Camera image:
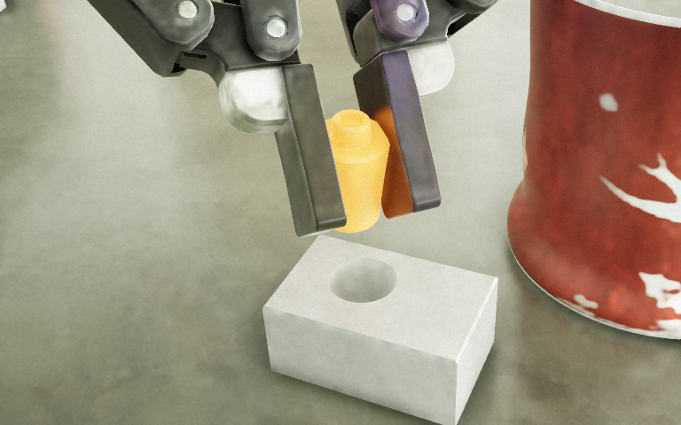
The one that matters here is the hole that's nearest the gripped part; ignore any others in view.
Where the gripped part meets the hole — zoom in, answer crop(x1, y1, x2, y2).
crop(200, 100, 490, 390)
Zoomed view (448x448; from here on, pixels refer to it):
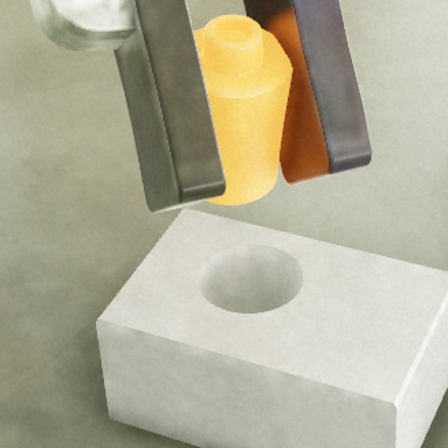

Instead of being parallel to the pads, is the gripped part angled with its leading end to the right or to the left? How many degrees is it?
2° right

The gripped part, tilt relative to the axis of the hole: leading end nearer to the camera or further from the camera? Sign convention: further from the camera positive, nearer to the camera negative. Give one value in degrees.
6

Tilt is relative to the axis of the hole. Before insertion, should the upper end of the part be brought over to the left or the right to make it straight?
left

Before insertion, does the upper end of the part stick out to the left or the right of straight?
right

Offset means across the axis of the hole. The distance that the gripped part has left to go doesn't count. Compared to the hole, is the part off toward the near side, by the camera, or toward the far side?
Toward the near side, 2 mm.

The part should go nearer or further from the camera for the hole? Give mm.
Further, 2 mm.

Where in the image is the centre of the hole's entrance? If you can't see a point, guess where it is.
[250, 277]

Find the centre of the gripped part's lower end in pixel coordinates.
[229, 172]

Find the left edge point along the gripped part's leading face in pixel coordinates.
[180, 172]

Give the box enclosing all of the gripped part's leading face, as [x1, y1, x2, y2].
[181, 140, 277, 205]

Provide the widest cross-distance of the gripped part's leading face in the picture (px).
97

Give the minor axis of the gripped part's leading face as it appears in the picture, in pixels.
65

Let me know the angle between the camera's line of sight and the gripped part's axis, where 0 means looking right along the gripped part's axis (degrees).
48

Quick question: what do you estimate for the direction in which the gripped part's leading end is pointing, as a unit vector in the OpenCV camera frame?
[-0.01, 0.74, 0.67]

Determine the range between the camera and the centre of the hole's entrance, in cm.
23.0 cm

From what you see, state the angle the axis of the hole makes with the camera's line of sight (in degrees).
50

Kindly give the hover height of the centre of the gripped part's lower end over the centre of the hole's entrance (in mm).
24

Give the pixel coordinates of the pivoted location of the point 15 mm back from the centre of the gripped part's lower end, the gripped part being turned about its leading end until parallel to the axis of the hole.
[224, 93]

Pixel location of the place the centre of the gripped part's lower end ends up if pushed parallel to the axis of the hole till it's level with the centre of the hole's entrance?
[235, 284]

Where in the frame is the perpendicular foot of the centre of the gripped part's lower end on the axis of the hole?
[245, 166]
